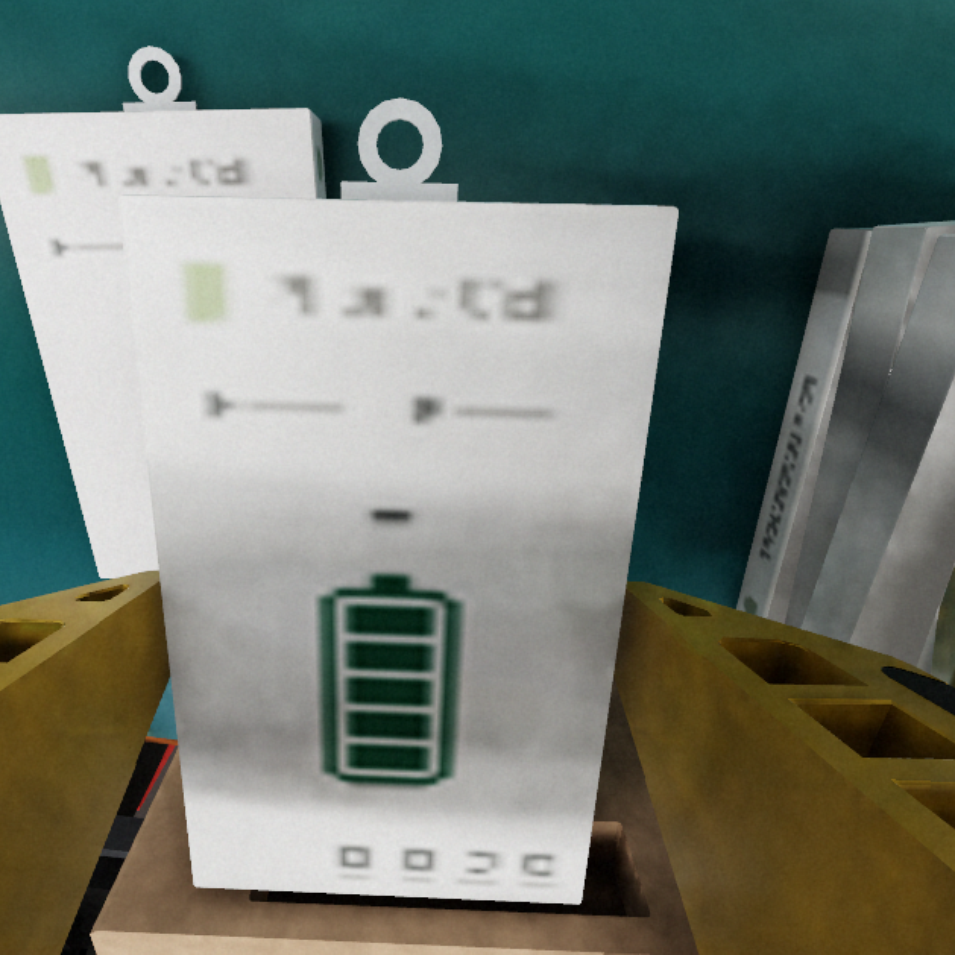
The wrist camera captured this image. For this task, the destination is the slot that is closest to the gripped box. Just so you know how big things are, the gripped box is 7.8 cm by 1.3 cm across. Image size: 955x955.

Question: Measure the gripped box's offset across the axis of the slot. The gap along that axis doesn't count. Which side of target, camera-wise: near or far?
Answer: Near.
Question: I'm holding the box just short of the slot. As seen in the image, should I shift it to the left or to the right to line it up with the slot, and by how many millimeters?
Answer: To the right, 12.3 mm
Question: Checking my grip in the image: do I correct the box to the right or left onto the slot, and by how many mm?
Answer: Right, 12.3 mm
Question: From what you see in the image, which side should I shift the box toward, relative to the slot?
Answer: The right
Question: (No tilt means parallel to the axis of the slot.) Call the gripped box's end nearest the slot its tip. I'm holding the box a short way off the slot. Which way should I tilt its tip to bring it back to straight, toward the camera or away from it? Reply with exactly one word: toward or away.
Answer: away
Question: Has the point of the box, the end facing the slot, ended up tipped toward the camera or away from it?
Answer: Toward the camera
